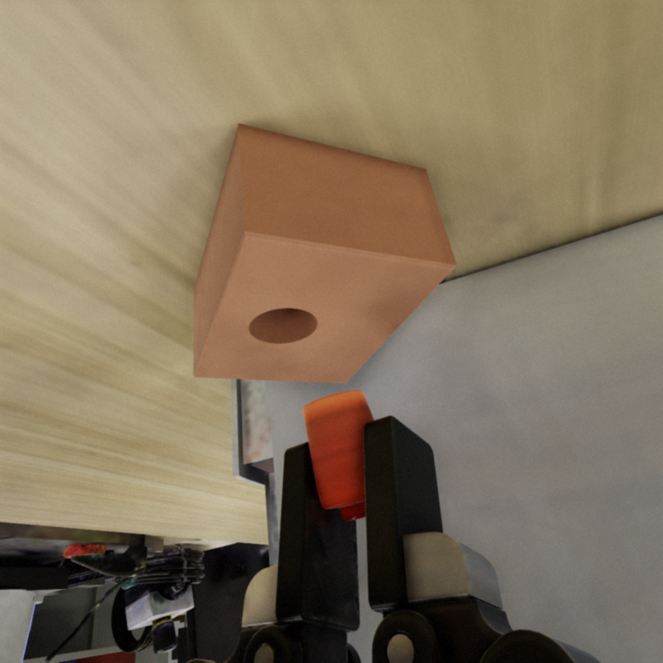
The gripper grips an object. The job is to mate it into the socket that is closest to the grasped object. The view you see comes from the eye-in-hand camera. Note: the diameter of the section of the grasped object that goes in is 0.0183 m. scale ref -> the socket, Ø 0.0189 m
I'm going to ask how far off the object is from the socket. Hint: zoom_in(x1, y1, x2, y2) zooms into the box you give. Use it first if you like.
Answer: zoom_in(180, 180, 580, 580)
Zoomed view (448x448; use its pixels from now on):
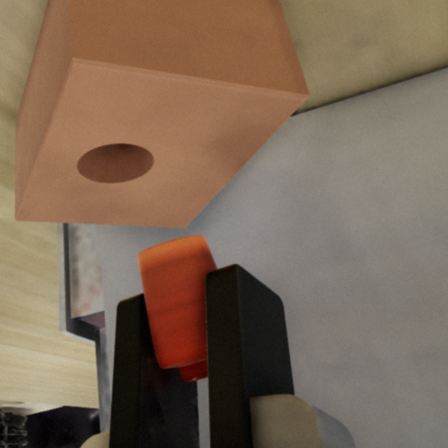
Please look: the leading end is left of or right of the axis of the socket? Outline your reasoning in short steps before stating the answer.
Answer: Leading end at (170, 245), socket at (115, 164)
Gap along the axis ≈ 24.1 mm
Pushed straight in, it lands at (157, 153)
Its miss has a component of 42.8 px right
Scale that way ≈ 4.09 px/mm
Offset = 42.8 / 4.09 = 10.5 mm
So: Right
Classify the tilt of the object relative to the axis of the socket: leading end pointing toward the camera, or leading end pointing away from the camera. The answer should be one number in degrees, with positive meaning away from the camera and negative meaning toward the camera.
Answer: -12
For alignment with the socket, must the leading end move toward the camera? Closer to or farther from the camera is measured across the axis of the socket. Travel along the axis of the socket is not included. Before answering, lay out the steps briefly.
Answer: Leading end at (170, 245), socket at (115, 164)
Gap along the axis ≈ 24.1 mm
Pushed straight in, it lands at (157, 153)
Its miss has a component of 5.9 px toward the camera
Scale that way ≈ 2.09 px/mm
Offset = 5.9 / 2.09 = 2.8 mm
So: No
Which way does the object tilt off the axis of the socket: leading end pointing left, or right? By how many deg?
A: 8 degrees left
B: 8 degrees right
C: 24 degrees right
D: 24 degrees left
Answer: A
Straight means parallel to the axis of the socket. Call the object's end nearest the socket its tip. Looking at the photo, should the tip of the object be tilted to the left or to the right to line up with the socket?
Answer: To the right.
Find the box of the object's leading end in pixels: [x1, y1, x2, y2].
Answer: [136, 234, 204, 256]
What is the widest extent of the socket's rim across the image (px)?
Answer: 77
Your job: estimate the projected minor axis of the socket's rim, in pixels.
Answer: 39
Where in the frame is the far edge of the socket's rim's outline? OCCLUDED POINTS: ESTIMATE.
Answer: (119, 182)
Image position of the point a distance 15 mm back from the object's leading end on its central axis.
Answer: (189, 312)
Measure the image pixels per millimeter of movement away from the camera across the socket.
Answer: 2.1
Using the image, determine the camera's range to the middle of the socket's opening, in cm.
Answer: 13.7 cm
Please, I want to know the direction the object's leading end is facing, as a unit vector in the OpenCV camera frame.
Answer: [-0.27, -0.92, 0.28]
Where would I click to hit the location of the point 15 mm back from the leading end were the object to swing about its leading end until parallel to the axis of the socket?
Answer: (180, 312)
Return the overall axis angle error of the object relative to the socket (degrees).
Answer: 15
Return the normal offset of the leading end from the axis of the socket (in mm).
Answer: 10.9
